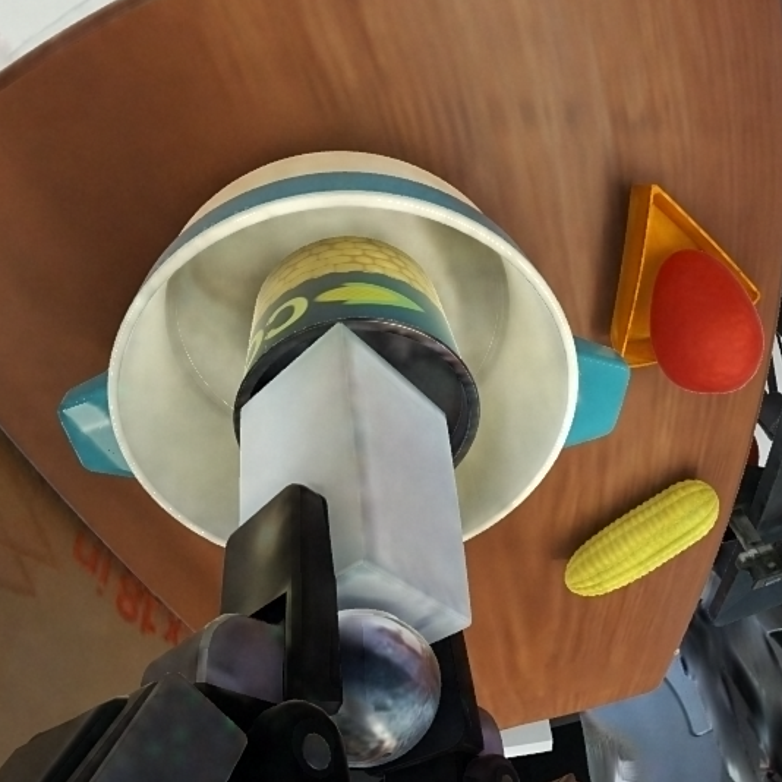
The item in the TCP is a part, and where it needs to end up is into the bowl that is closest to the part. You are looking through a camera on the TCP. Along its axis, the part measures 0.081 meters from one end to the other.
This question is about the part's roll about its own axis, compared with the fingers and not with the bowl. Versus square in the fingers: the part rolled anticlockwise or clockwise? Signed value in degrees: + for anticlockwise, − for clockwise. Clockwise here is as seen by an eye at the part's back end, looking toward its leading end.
0
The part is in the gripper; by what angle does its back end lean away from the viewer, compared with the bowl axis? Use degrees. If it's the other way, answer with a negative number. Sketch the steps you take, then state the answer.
Leading end at (344, 409)
50 mm back along its center line: (355, 594)
If it were straight, that would be at (355, 592)
The difference has a component of 1.9 px away from the viewer
At about 3.06 px/mm, that's 1.9 / 3.06 = 0.6 mm
Its back end leans asin(0.6 / 50) = 1° that way, so its leading end points toward the viewer
Final answer: 1
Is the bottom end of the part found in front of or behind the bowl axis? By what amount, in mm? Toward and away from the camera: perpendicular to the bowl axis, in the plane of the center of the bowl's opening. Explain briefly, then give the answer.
Leading end at (344, 409), bowl at (346, 432)
Gap along the axis ≈ 6.9 mm
Pushed straight in, it lands at (343, 392)
Its miss has a component of 40.1 px toward the viewer
Scale that way ≈ 3.08 px/mm
Offset = 40.1 / 3.08 = 13.0 mm
Final answer: 13.0 mm in front
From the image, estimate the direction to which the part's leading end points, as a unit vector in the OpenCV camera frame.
[0.01, -0.72, 0.69]
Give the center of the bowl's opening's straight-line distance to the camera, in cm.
14.7 cm
